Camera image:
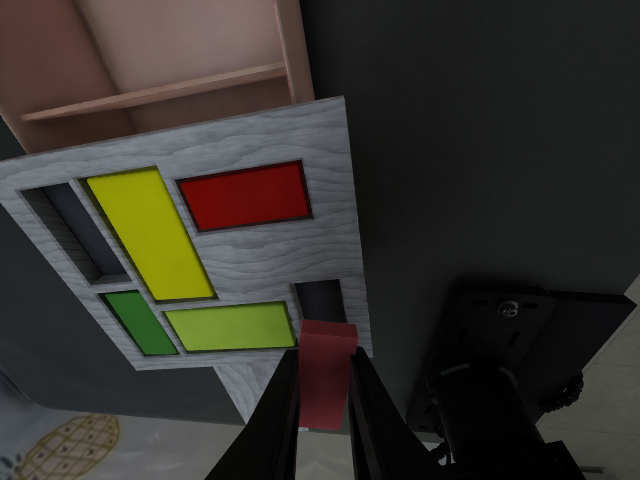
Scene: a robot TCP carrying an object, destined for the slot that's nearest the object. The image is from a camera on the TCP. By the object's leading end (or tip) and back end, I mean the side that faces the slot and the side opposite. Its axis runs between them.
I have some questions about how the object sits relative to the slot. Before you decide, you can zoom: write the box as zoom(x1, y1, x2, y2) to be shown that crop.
zoom(200, 180, 460, 440)
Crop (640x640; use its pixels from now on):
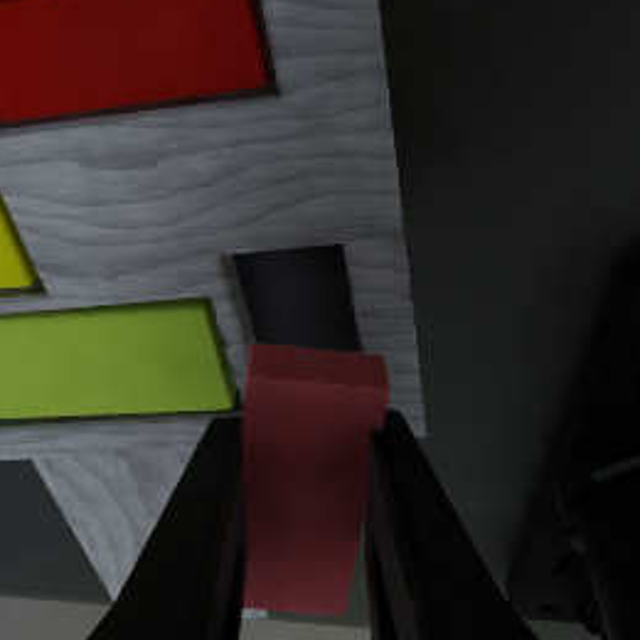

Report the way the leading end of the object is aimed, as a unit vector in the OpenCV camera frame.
[0.00, -0.34, 0.94]

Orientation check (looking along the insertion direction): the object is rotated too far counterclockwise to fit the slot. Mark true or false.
False

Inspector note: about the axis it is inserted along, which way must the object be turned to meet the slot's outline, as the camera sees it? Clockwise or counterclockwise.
counterclockwise

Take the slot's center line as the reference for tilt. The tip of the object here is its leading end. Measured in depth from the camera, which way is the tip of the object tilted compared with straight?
Away from the camera

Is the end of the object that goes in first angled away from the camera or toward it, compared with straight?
away

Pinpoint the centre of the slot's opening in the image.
x=301, y=347

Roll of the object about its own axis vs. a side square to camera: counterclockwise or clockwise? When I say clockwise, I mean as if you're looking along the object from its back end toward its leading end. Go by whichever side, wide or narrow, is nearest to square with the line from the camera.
Clockwise

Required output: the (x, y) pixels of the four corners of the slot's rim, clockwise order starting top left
x=215, y=256, x=344, y=244, x=375, y=424, x=266, y=431

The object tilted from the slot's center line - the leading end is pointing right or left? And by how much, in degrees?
Left, 3 degrees

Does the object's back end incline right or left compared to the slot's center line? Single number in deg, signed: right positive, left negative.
+3

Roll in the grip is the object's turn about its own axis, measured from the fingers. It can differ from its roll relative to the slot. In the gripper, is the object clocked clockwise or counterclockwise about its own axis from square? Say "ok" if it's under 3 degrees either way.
Clockwise

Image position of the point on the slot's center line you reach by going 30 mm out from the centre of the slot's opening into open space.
x=290, y=503

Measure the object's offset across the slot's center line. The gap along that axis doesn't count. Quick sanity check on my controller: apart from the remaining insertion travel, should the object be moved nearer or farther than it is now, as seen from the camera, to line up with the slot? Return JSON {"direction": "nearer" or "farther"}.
{"direction": "farther"}

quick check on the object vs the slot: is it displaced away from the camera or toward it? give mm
toward the camera, 1.9 mm

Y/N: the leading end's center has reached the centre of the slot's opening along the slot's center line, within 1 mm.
No

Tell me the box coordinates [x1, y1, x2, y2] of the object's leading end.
[225, 339, 385, 572]

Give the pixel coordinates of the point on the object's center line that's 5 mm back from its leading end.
x=300, y=492

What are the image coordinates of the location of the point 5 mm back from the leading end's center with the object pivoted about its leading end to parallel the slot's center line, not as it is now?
x=298, y=496

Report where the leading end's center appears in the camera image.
x=300, y=465

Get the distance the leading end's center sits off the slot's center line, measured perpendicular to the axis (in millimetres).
2.2 mm
